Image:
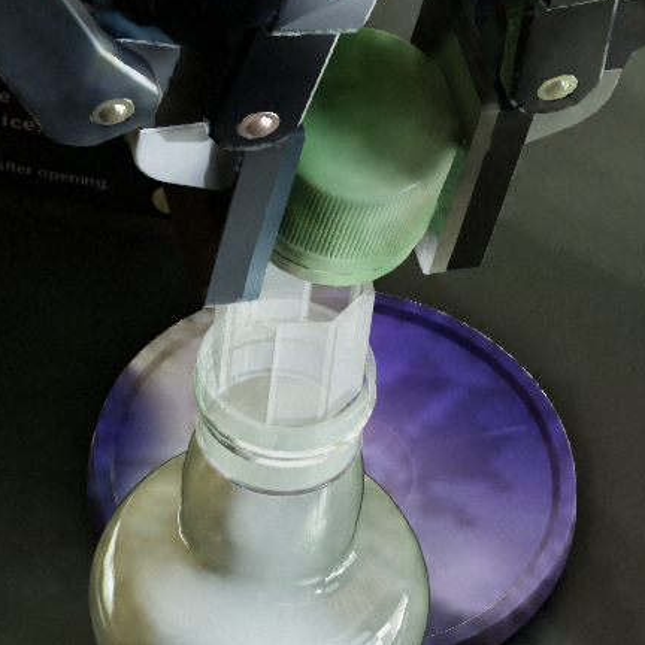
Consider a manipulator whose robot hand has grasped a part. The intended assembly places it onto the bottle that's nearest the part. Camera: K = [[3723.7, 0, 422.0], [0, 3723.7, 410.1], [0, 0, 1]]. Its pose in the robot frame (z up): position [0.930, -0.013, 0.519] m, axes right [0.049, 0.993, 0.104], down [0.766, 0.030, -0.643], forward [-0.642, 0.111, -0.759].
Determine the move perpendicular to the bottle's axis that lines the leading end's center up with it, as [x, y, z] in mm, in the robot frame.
[1.2, -3.0, 0.0]
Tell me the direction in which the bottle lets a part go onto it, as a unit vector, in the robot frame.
[0.00, 0.00, -1.00]
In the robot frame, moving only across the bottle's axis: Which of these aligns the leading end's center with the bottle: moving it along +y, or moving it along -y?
-y
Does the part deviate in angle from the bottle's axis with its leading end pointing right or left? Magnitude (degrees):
left, 7.0°
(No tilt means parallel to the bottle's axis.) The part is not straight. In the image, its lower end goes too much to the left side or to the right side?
left
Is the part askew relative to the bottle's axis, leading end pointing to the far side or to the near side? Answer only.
far side
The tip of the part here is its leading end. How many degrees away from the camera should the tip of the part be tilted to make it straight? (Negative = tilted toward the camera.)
-12.6°
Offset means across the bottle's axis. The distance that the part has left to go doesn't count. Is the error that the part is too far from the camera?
Yes
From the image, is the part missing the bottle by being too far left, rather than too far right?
No
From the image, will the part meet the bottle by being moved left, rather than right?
Yes
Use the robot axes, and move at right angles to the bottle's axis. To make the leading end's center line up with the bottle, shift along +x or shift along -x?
+x
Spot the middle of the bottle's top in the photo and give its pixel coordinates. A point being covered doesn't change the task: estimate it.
(297, 275)
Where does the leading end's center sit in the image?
(328, 200)
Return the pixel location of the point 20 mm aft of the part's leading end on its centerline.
(358, 120)
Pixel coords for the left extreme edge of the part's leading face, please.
(232, 182)
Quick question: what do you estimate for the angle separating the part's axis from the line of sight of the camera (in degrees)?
31.7°
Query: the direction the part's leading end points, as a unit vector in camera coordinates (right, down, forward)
[-0.21, 0.44, 0.87]
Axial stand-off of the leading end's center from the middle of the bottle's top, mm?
13 mm
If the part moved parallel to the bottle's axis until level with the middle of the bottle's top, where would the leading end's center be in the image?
(319, 268)
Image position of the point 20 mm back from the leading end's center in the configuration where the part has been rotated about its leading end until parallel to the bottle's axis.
(342, 89)
